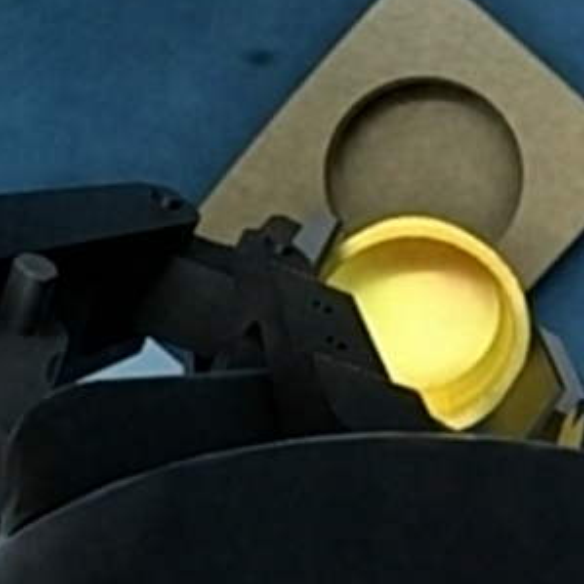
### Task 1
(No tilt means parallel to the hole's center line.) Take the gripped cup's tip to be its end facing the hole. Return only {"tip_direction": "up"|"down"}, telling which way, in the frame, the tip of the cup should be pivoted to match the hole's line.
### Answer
{"tip_direction": "down"}
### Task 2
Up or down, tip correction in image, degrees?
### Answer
Down 10°
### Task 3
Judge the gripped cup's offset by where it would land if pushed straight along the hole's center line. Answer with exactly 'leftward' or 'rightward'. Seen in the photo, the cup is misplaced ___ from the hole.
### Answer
leftward
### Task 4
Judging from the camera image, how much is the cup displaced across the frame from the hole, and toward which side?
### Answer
1.4 mm toward the left
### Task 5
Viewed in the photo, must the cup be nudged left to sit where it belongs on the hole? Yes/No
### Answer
No
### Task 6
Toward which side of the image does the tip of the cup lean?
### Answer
Left
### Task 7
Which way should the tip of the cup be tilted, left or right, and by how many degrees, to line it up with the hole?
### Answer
Right, 4 degrees
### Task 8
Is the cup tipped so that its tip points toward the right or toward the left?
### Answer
Its tip points toward the left.
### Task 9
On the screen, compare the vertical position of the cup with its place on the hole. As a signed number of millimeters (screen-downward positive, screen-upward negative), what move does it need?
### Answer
-29.2 mm
